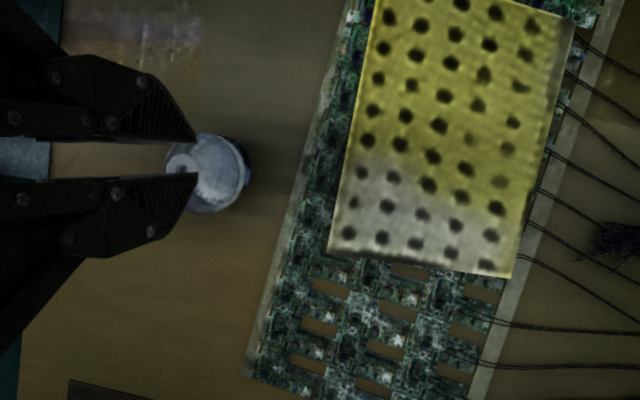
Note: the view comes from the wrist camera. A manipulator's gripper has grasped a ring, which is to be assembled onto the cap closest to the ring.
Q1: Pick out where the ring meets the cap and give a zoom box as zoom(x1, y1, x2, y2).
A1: zoom(130, 80, 290, 240)
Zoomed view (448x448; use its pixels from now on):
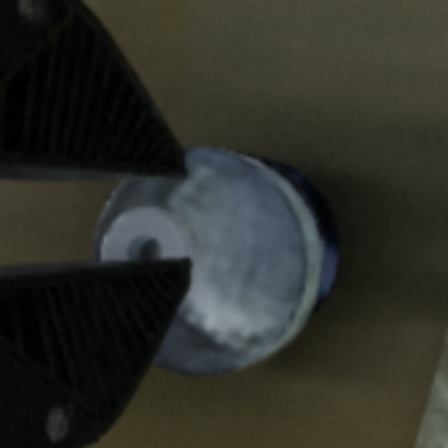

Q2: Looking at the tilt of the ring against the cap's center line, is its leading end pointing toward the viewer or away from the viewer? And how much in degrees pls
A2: 6° away

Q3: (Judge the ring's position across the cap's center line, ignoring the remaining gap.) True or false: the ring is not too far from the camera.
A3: True

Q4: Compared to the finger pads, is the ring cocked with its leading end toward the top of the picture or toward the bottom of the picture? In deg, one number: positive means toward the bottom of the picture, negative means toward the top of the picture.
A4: 7

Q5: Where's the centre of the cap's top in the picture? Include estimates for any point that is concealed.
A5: (196, 262)

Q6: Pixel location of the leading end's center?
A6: (155, 255)

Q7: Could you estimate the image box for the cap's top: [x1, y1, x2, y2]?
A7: [90, 147, 305, 376]

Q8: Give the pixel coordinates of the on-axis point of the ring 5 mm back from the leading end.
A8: (144, 252)

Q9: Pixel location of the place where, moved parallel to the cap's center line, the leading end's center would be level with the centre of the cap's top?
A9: (231, 257)

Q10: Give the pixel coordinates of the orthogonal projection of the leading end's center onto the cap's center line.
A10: (115, 261)

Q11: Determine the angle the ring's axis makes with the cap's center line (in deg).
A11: 8
